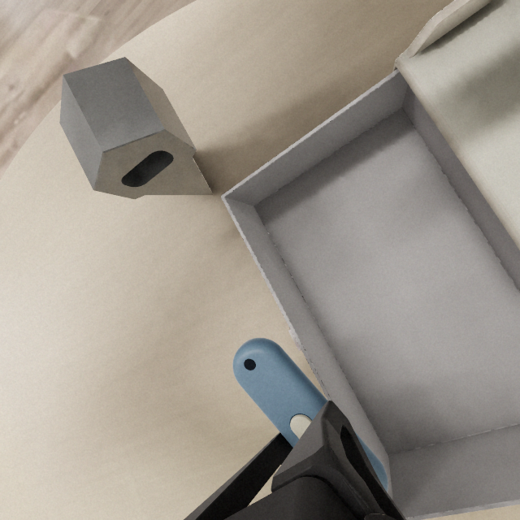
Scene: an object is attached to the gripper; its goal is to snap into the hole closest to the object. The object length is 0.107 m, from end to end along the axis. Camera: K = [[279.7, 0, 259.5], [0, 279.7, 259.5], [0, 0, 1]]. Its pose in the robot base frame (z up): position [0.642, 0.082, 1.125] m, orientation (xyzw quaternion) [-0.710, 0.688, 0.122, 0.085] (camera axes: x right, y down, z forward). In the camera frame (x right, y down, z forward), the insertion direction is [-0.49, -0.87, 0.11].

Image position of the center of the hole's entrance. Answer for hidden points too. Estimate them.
[147, 169]

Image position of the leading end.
[242, 344]

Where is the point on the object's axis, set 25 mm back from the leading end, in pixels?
[272, 380]

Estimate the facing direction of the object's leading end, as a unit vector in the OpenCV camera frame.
[-0.66, -0.75, 0.03]

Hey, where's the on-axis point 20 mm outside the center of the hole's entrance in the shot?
[162, 196]

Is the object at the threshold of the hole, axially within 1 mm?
No

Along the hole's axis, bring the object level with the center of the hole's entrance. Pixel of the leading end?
[142, 157]

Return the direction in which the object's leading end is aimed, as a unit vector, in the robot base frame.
[0.73, 0.67, 0.13]

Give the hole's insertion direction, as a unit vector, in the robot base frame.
[0.85, 0.53, 0.00]

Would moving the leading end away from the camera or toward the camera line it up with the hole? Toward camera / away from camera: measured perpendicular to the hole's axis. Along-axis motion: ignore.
Away

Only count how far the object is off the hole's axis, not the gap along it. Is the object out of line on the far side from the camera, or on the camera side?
On the camera side, 13.5 mm.

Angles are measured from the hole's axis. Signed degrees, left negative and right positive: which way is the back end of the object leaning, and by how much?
+12°

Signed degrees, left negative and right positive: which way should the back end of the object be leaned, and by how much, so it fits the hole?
-12°
